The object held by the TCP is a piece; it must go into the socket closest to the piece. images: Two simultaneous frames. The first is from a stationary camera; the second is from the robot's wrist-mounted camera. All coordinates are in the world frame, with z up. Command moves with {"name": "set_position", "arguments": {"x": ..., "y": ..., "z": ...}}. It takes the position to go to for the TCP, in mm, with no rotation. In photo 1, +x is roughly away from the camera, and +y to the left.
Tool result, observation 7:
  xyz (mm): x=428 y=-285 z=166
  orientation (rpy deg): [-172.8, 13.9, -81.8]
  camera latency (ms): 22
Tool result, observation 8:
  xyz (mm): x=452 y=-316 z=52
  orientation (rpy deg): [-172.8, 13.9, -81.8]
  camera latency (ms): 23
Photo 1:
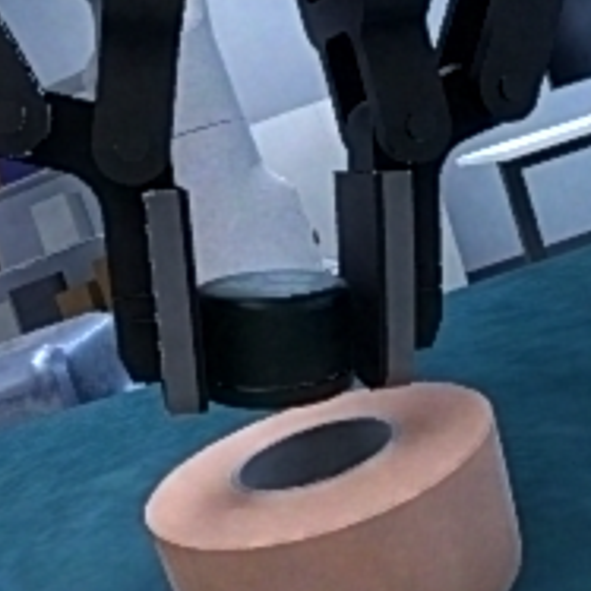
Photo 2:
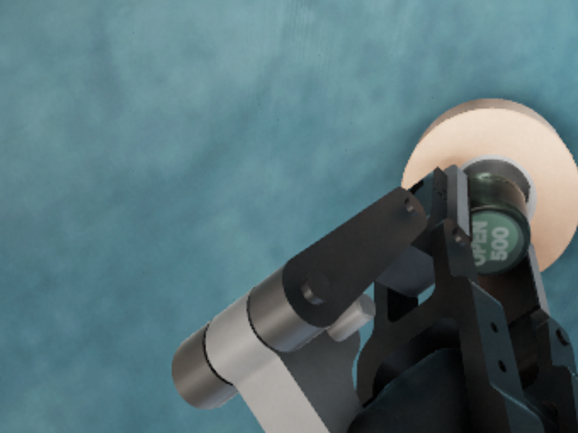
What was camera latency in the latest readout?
23 ms
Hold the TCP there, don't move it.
{"name": "set_position", "arguments": {"x": 452, "y": -316, "z": 52}}
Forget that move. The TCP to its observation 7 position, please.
{"name": "set_position", "arguments": {"x": 428, "y": -285, "z": 166}}
